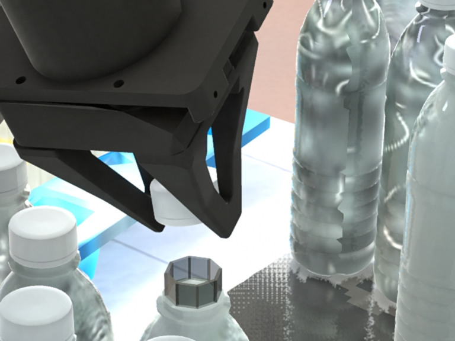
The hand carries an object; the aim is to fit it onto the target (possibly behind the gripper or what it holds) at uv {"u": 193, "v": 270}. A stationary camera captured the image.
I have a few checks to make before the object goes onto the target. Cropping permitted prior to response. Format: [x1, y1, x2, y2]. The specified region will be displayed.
[110, 150, 290, 330]
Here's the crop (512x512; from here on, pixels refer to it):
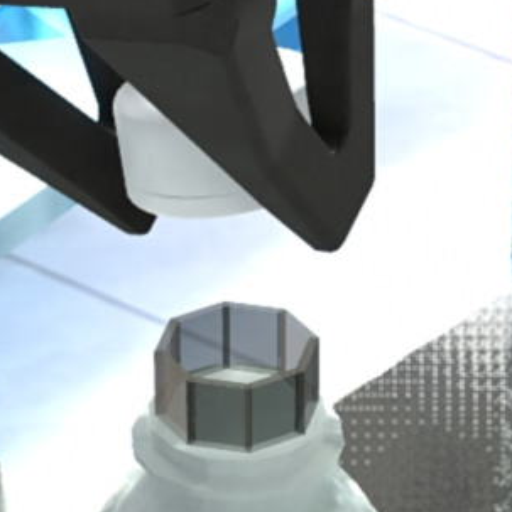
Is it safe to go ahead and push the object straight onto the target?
Not yet. Swing the object's top 9.5° right and 9.1° towards the camera, pivoting on its leading end. Shift the object 1.4 mm away from the camera. Then slide it straight on.
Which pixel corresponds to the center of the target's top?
(237, 344)
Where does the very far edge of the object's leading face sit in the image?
(234, 140)
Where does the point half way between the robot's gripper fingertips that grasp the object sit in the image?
(251, 210)
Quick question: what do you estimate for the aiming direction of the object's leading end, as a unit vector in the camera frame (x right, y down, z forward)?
[0.16, 0.93, 0.34]
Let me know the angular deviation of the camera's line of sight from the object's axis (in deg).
69.0°
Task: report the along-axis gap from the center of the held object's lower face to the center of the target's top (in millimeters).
27.7 mm
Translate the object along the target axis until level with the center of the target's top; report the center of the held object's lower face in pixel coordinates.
(231, 349)
